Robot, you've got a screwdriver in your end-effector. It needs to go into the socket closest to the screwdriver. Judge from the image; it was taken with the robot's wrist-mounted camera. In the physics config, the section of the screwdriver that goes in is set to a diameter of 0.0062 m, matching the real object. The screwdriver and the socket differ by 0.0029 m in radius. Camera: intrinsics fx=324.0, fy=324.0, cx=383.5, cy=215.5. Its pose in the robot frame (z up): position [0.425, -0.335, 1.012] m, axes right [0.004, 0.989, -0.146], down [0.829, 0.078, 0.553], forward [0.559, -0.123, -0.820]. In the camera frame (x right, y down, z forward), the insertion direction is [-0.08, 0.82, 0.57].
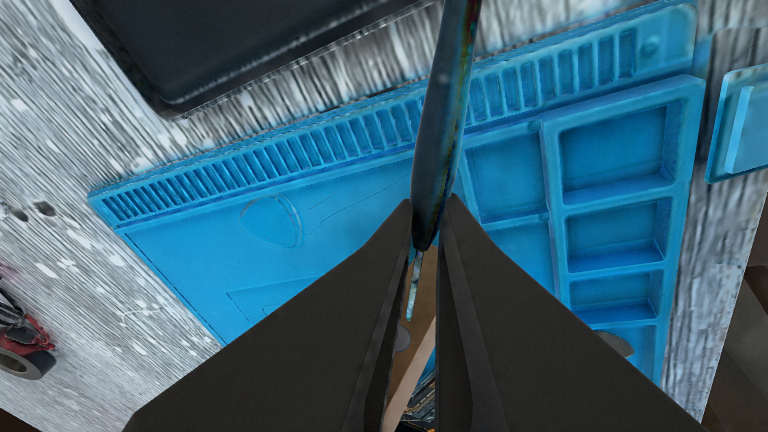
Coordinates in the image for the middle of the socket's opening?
(394, 337)

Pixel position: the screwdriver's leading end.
(408, 320)

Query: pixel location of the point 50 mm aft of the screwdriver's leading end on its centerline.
(429, 200)

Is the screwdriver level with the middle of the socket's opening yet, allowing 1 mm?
No

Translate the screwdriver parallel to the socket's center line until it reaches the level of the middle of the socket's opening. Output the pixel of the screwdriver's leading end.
(403, 346)

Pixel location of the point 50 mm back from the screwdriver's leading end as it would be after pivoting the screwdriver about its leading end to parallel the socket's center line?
(431, 202)

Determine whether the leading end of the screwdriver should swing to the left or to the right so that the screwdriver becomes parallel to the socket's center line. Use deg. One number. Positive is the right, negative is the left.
-1

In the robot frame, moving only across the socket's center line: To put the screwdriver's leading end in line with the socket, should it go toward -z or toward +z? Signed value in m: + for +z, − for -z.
-0.0032

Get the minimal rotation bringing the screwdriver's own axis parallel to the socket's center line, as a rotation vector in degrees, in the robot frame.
[0, 1, -1]

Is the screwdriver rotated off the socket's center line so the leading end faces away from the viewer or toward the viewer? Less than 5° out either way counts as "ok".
ok

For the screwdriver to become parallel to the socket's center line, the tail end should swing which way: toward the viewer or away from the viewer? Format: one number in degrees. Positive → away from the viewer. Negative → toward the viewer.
-1

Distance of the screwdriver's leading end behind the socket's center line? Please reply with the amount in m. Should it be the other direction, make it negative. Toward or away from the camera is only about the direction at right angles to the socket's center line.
-0.0030

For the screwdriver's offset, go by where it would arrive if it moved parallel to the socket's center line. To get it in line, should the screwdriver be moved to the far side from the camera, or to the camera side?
To the far side from the camera, 3.0 mm.

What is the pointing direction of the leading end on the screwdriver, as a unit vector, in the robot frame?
[1.00, -0.07, 0.02]
